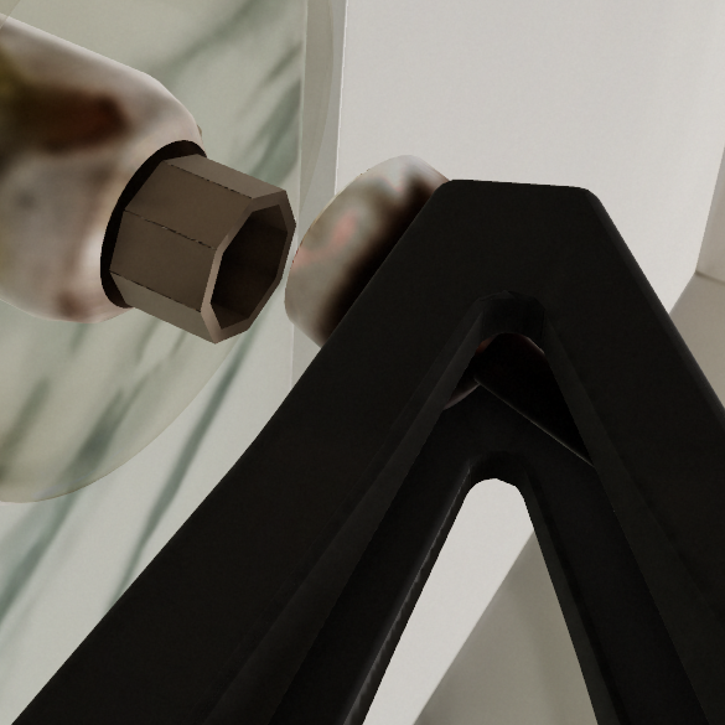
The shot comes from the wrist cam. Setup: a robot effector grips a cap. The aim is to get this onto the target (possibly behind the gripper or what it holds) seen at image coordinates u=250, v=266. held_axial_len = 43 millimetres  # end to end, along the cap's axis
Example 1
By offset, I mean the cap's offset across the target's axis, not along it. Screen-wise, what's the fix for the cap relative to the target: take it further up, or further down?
Take it further down on the screen.

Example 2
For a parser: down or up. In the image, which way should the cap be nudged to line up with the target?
down

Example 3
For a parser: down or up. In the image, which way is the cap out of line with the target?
up

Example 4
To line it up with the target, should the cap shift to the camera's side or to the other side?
the camera's side

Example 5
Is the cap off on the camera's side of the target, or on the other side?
the other side

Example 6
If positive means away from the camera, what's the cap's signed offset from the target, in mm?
+5.8 mm

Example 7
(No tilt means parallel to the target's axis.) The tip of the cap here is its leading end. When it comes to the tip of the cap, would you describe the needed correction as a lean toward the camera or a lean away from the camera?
Toward

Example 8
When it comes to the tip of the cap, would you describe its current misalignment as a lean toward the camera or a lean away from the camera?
Away

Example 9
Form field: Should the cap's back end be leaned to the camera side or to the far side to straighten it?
The back end should be leaned 5° to the far side.

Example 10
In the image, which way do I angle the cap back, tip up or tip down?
Tip down

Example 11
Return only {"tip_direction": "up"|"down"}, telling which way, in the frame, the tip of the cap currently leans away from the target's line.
{"tip_direction": "up"}
